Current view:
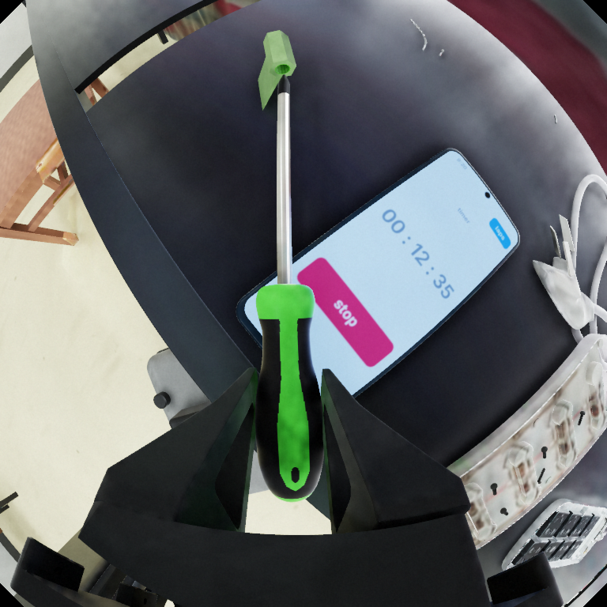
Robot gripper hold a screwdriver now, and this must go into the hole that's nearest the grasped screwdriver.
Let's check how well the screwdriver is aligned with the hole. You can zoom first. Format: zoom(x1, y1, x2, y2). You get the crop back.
zoom(230, 30, 330, 130)
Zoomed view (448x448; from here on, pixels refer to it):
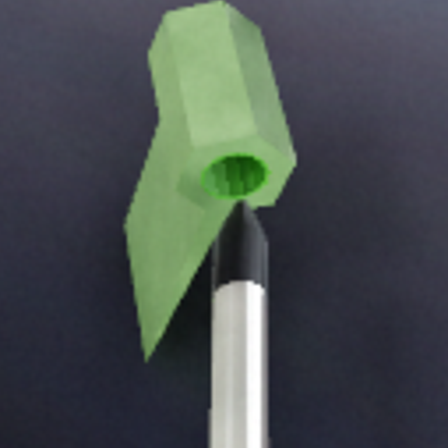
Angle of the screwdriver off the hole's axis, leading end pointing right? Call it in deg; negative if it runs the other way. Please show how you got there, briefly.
Leading end at (241, 203)
30 mm back along its center line: (239, 394)
If it were straight, that would be at (282, 391)
The difference has a component of 43.1 px left
At about 9.83 px/mm, that's 43.1 / 9.83 = 4.4 mm
Its back end leans asin(4.4 / 30) = 8° that way, so its leading end points right
Final answer: 8
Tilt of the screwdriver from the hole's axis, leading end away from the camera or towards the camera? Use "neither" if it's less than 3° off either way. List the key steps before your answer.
If it were straight, the screwdriver would be seen about 44° from end-on
It's seen about 43° from end-on
Its back end leans 44 - 43 = 1° towards the camera, so its leading end points away from the camera
Final answer: neither
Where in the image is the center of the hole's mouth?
(235, 176)
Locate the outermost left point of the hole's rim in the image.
(203, 182)
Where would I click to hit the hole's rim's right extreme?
(266, 170)
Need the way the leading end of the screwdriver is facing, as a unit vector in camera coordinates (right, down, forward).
[-0.02, -1.00, 0.01]
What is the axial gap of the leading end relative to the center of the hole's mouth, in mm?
7.5
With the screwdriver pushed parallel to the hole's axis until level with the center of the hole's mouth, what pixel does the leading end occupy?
(232, 163)
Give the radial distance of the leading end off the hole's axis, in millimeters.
2.3
